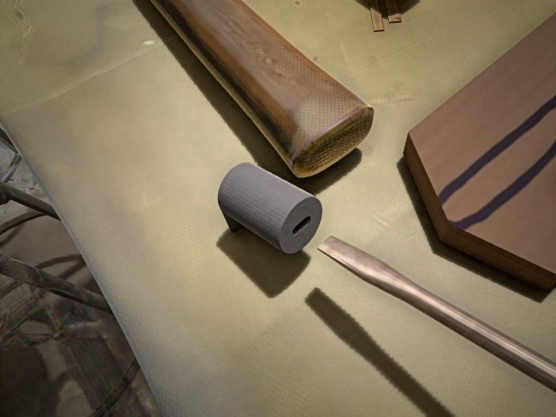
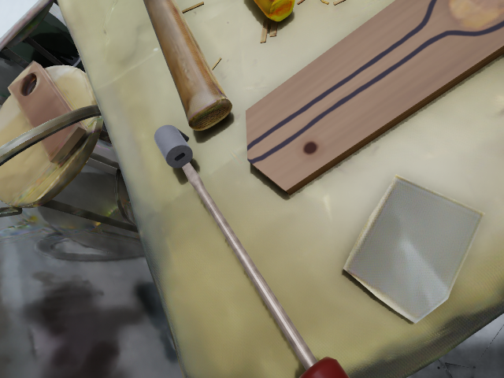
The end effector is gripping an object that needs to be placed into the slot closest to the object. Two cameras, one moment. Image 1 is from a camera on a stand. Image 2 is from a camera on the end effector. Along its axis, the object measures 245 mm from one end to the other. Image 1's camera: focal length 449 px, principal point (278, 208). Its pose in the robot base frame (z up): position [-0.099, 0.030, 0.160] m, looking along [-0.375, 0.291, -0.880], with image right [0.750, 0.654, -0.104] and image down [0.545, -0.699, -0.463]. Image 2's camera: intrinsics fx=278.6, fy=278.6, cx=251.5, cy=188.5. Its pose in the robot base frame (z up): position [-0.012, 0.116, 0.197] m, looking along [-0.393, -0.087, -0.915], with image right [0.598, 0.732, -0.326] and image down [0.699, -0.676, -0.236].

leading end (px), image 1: (324, 242)
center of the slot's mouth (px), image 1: (301, 225)
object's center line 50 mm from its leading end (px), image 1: (474, 330)
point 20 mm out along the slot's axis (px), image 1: (350, 254)
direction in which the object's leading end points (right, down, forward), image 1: [-0.70, -0.40, 0.59]
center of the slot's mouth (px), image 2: (179, 156)
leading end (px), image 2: (185, 165)
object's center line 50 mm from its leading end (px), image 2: (213, 209)
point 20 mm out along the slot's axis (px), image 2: (189, 172)
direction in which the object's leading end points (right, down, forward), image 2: [-0.50, -0.61, 0.62]
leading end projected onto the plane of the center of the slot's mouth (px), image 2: (181, 158)
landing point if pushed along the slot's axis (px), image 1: (303, 229)

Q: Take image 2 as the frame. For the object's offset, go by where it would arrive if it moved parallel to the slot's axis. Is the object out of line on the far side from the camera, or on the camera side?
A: On the far side from the camera, 2.0 mm.

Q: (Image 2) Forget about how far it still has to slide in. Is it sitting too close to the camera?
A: No

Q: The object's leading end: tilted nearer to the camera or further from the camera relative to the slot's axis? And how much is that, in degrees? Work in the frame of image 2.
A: further, 1.0°

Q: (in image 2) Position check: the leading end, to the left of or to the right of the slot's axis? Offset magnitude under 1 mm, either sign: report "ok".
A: ok
